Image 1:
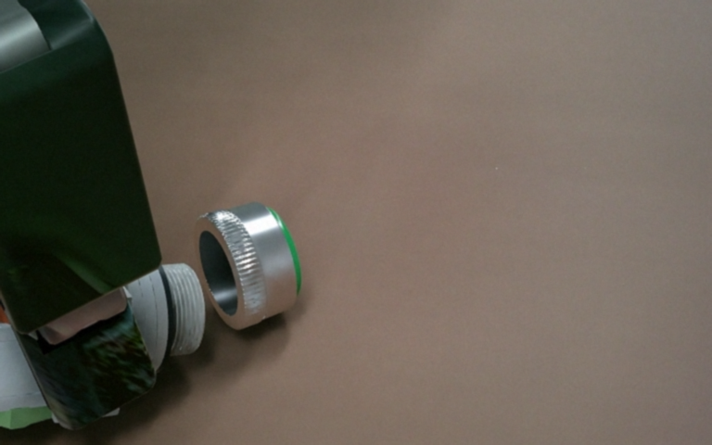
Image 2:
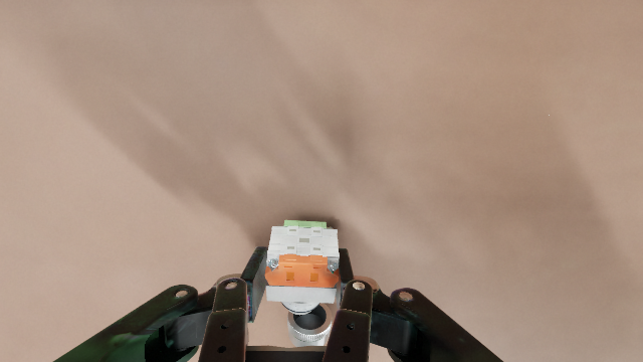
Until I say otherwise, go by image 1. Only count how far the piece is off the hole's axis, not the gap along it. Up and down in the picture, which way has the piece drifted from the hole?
Down
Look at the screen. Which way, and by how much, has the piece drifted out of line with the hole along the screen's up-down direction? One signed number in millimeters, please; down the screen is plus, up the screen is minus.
+5.4 mm
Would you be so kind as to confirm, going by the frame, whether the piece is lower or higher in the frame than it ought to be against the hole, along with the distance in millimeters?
Lower, 5.4 mm
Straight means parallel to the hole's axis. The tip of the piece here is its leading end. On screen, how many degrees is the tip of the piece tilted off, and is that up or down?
12.8°, down
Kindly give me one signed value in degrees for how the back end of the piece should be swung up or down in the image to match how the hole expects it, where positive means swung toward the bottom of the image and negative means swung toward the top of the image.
+12.8°
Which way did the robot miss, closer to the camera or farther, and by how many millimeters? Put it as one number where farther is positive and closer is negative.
-4.1 mm
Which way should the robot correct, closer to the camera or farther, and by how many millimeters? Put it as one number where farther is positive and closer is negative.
+4.1 mm
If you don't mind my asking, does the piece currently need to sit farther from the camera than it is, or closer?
farther
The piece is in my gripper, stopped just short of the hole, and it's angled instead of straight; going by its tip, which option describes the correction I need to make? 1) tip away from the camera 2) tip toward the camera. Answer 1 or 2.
2
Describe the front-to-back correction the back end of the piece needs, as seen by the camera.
Leaning away from the camera
